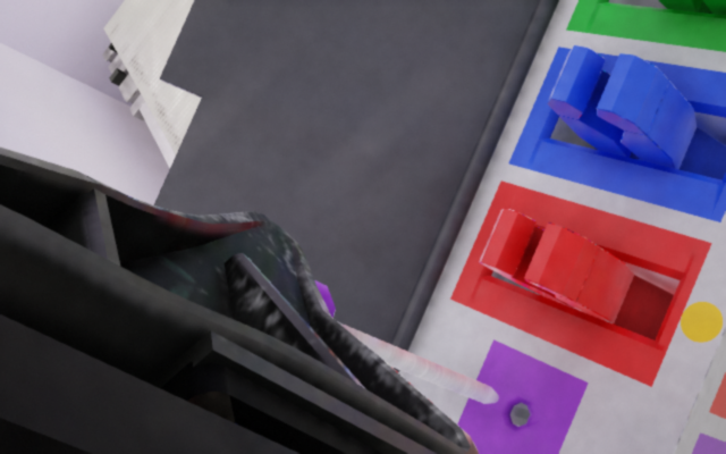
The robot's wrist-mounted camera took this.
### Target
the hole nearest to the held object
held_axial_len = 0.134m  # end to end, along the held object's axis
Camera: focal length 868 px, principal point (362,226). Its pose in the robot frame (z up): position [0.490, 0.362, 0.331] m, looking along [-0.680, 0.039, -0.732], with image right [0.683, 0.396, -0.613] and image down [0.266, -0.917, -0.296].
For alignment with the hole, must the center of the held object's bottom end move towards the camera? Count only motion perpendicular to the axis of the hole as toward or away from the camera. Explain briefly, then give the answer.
Leading end at (495,398), hole at (516,413)
Gap along the axis ≈ 17.0 mm
Pushed straight in, it lands at (524,407)
Its miss has a component of 6.4 px towards the camera
Scale that way ≈ 3.06 px/mm
Offset = 6.4 / 3.06 = 2.1 mm
So: No
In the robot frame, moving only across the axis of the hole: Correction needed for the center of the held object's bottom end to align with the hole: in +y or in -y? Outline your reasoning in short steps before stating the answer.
Move down in the image ≈ 2.5 mm, along [0.16, -0.99, 0.00]
Move away from the camera ≈ 2.1 mm, along [-0.99, -0.16, 0.00]
y: 2.5 × -0.99 + 2.1 × -0.16 = -2.8 mm
So: -y
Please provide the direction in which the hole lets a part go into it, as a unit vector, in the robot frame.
[0.00, 0.00, -1.00]
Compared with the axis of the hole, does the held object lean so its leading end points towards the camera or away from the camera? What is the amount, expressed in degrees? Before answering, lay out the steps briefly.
Leading end at (495,398)
50 mm back along its center line: (370,347)
If it were straight, that would be at (388,366)
The difference has a component of 24.2 px away from the camera
At about 3.27 px/mm, that's 24.2 / 3.27 = 7.4 mm
Its rear end leans asin(7.4 / 50) = 9° that way, so its leading end points towards the camera
So: 9° towards
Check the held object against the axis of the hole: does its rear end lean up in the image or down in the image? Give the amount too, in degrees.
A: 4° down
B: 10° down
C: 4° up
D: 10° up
C
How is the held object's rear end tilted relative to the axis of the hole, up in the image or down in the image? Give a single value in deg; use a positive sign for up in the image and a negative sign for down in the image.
4
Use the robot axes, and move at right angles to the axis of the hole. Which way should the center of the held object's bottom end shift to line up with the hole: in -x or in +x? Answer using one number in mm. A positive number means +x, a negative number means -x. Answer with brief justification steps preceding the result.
Move down in the image ≈ 2.5 mm, along [0.16, -0.99, 0.00]
Move away from the camera ≈ 2.1 mm, along [-0.99, -0.16, 0.00]
x: 2.5 × 0.16 + 2.1 × -0.99 = -1.7 mm
So: -1.7
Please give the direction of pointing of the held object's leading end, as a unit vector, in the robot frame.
[0.16, -0.04, -0.99]
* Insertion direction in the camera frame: [0.61, 0.30, 0.73]
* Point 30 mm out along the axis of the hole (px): (462,398)
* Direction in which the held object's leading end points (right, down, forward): [0.70, 0.37, 0.61]
